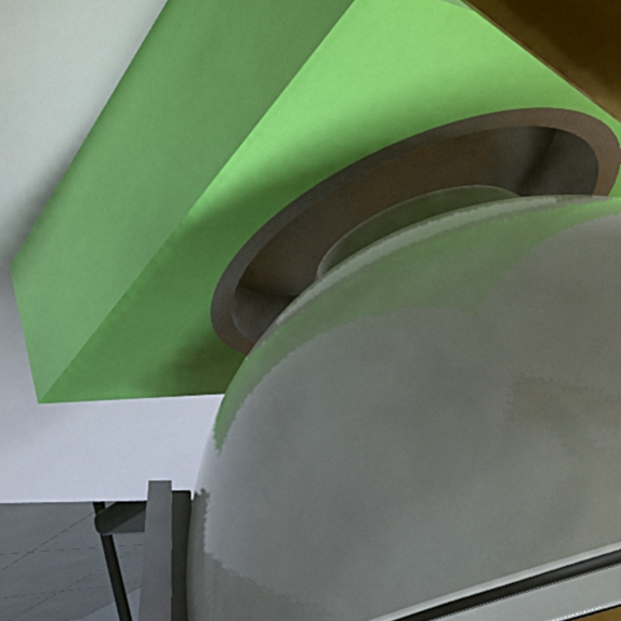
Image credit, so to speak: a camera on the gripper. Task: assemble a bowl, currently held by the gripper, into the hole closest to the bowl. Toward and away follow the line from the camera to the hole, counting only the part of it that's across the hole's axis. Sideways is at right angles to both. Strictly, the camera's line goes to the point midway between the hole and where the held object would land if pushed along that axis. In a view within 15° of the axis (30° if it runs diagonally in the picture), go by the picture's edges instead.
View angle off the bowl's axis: 64°
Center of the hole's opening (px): [413, 257]
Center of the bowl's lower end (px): [419, 251]
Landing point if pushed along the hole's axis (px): [411, 236]
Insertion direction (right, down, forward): [-0.29, -0.82, 0.50]
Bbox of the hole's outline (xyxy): [231, 126, 598, 351]
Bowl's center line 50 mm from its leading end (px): [534, 520]
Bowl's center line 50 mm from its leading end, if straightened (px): [553, 514]
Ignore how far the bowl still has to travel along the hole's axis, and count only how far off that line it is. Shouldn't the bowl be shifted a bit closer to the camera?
No
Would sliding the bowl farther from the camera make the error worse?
No
